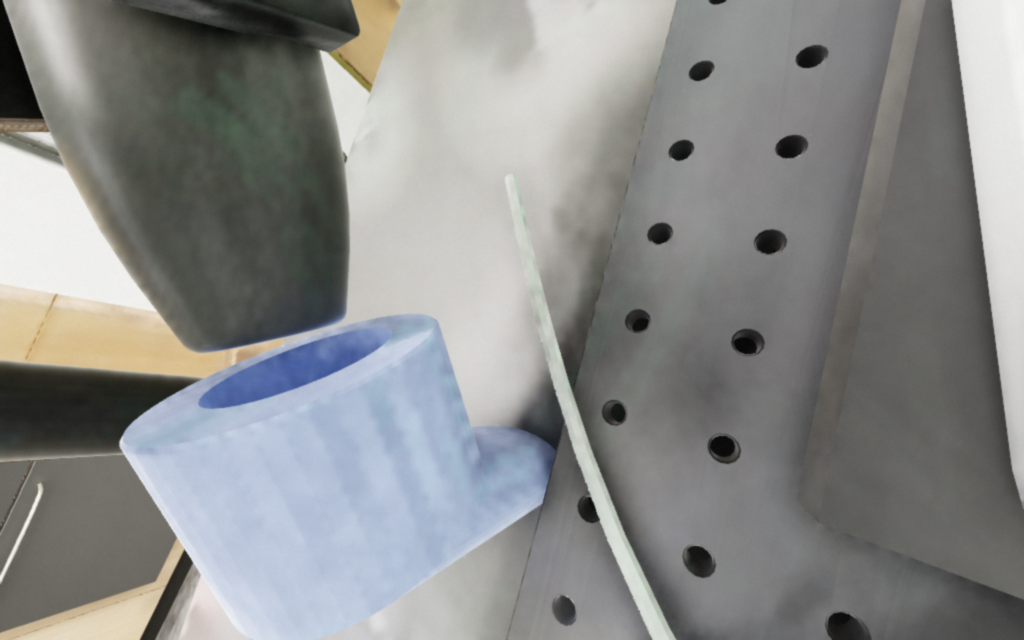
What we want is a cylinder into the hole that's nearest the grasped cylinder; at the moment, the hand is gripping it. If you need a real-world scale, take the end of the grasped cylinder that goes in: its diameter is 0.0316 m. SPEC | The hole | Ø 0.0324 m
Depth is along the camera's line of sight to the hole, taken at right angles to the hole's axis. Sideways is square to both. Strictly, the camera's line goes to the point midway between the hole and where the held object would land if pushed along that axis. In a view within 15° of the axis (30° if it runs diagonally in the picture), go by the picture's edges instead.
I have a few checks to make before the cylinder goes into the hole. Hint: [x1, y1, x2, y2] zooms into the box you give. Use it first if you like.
[0, 0, 570, 570]
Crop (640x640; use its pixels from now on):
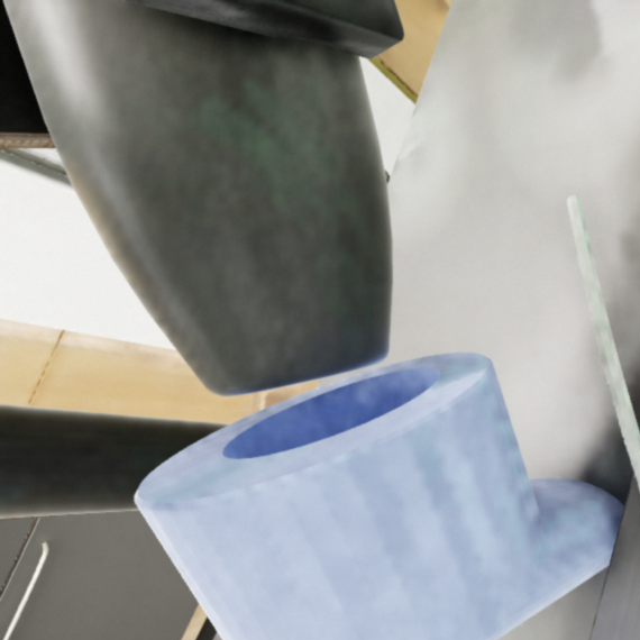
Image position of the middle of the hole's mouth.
[342, 404]
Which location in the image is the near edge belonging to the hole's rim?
[355, 427]
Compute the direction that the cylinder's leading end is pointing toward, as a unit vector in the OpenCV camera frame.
[0.19, 0.97, 0.13]
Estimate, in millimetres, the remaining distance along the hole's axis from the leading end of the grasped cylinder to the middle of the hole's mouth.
5.4 mm
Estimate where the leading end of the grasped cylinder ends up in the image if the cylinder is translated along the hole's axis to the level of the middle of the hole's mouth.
[323, 407]
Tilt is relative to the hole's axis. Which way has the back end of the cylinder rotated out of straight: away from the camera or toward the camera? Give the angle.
Away from the camera, 6°
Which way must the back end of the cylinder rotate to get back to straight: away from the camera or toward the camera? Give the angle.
Toward the camera, 6°
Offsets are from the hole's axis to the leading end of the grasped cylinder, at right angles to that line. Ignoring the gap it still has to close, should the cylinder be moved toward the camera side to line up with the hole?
Yes
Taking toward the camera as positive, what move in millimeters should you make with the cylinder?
3.1 mm
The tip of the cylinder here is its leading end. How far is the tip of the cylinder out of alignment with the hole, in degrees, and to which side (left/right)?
7 degrees, left
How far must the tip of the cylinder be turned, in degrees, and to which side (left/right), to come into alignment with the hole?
7 degrees, right
